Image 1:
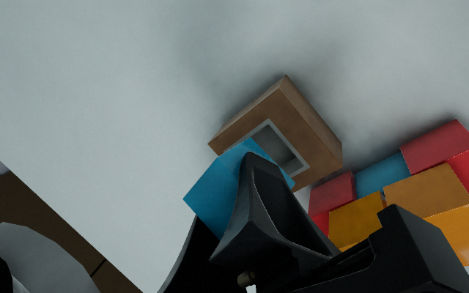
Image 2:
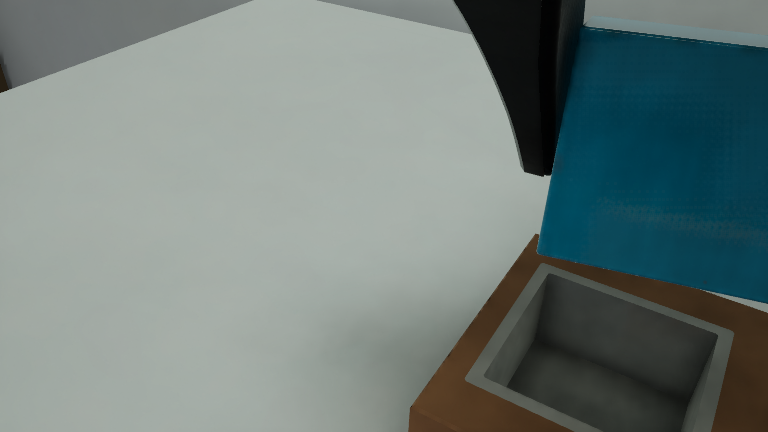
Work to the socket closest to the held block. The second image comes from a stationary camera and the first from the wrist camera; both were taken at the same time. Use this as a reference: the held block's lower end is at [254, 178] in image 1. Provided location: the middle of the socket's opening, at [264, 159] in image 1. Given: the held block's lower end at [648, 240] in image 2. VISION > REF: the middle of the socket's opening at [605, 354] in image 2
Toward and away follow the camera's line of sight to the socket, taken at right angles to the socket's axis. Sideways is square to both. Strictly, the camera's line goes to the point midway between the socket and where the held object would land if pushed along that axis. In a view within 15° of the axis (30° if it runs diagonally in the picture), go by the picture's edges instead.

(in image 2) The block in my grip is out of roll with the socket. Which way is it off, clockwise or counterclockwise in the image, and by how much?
Counterclockwise, by 11.6°.
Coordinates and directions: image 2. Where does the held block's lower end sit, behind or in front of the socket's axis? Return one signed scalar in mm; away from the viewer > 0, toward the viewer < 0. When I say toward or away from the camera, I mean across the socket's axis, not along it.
2.8
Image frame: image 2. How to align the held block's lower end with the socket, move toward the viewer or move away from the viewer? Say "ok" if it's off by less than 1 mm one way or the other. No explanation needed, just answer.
Toward
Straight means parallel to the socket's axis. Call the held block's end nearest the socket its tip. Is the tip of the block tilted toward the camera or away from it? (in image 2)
toward
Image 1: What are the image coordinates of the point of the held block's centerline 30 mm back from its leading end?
[231, 198]
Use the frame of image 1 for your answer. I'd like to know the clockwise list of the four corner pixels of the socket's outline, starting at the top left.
[227, 152], [268, 123], [304, 166], [262, 190]
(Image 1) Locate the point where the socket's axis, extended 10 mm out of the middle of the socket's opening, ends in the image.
[262, 166]
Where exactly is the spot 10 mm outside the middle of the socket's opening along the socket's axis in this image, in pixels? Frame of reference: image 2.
[615, 321]
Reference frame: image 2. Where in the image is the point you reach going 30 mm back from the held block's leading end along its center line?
[688, 86]
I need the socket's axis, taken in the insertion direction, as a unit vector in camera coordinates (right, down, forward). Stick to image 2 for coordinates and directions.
[-0.02, 0.82, 0.57]
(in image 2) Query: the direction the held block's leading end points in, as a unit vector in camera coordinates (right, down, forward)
[-0.09, 0.93, 0.36]
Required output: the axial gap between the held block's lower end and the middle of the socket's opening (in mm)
30.1 mm
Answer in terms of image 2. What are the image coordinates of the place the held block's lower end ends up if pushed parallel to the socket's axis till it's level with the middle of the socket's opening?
[614, 348]
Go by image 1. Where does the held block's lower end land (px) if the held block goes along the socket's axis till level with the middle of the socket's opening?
[263, 155]
